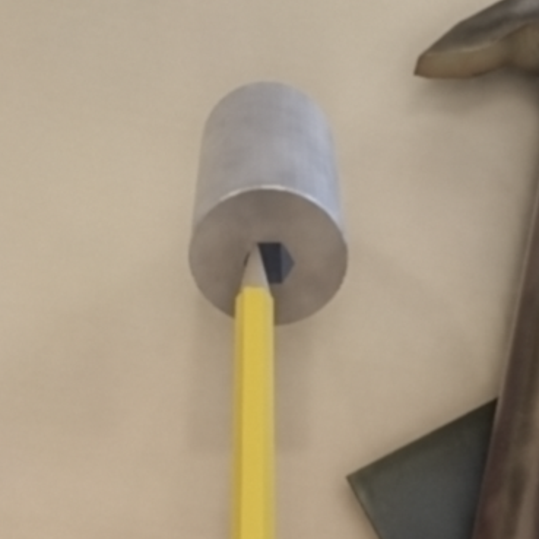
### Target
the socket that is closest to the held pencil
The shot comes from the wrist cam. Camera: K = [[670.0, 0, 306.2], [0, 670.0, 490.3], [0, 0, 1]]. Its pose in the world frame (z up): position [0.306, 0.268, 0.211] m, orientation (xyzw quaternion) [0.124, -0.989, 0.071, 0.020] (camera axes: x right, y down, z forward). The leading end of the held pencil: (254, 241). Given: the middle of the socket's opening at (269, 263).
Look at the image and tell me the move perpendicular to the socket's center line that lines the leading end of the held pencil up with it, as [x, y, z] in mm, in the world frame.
[-4.0, 2.5, -6.1]
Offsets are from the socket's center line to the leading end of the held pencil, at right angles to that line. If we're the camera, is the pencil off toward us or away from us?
toward us
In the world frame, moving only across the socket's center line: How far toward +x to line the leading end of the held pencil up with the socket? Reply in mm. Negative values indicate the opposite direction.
-4.0
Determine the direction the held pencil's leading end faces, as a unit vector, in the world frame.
[0.24, -0.93, -0.29]
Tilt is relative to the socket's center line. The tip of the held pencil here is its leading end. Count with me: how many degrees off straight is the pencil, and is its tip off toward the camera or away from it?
13 degrees, toward the camera.
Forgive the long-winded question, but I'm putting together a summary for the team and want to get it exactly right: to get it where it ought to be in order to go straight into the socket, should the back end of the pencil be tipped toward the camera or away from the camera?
Toward
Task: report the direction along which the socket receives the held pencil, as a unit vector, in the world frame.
[0.22, -0.84, -0.49]
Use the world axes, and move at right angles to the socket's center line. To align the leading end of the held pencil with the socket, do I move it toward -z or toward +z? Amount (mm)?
6.1 mm -z
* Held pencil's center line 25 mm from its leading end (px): (254, 332)
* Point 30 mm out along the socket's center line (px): (269, 349)
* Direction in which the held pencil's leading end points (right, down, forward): [-0.03, -0.91, 0.41]
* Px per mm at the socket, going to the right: 4.3
